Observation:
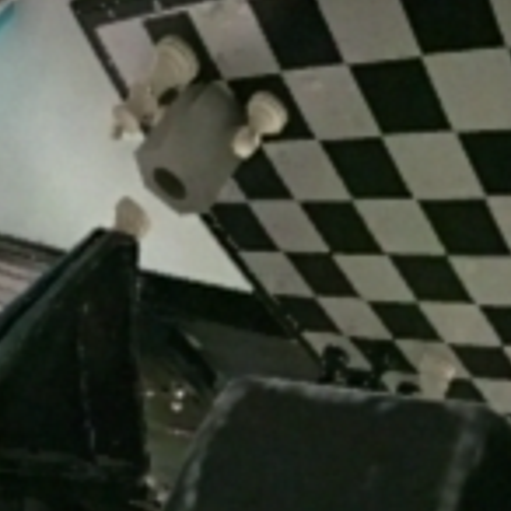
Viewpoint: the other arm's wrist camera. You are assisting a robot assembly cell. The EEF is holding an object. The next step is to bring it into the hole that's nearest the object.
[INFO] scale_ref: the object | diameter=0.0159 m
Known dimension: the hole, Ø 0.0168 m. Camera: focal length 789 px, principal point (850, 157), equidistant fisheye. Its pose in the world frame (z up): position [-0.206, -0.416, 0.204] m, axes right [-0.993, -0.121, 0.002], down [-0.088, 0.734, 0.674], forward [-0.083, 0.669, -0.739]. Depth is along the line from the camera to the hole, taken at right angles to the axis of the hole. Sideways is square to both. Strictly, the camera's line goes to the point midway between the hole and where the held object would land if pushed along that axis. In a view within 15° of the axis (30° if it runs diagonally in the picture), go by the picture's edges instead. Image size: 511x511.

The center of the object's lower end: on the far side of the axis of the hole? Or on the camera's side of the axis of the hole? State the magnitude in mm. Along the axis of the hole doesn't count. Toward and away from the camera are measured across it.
Hard to tell from this view: somewhere between 10.0 mm to the camera's side and 3.0 mm to the far side. A closer look or another angle would help.
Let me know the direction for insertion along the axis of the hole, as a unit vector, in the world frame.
[0.00, 0.00, -1.00]
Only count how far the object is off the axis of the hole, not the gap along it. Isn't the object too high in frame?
Yes
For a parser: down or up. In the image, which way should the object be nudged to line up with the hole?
down
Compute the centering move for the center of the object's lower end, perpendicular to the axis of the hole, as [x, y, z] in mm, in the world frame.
[-2.7, 2.9, 0.0]
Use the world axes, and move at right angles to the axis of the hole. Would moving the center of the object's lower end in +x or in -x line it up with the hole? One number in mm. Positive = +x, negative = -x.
-2.7
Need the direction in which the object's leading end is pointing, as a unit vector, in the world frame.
[-0.13, 0.04, -0.99]
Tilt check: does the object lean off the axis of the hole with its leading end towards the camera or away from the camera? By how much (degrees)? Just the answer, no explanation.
Towards, 4 degrees
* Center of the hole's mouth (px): (169, 183)
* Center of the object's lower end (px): (136, 213)
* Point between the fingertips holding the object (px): (97, 229)
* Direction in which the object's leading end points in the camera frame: [0.12, -0.63, 0.77]
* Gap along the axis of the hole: 18.1 mm
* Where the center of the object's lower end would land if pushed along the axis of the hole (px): (161, 177)
